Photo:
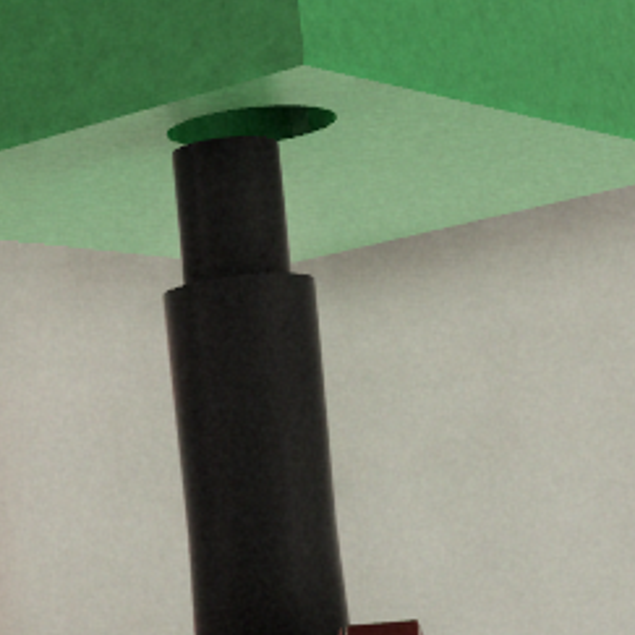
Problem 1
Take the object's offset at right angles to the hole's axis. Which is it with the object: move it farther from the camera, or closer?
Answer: Move it farther from the camera, 3 mm.
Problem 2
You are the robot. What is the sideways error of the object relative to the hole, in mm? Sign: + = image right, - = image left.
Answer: -2 mm
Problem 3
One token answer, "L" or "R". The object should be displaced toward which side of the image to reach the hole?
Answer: R
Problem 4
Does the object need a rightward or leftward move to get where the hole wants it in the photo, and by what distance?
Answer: Rightward, 2 mm
